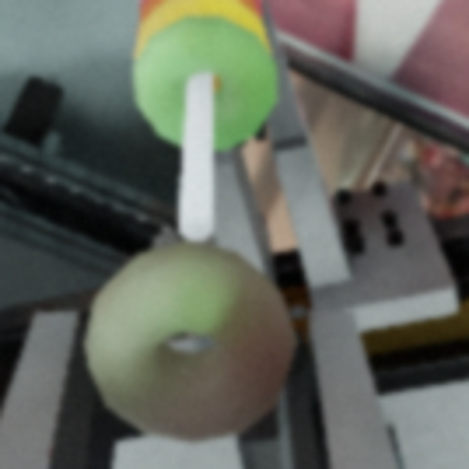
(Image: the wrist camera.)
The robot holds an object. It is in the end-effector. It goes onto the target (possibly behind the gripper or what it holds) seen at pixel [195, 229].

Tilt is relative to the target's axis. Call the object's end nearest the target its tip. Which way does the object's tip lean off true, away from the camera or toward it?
Away
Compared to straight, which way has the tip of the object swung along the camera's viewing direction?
Away from the camera
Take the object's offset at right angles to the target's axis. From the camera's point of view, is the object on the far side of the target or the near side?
The far side
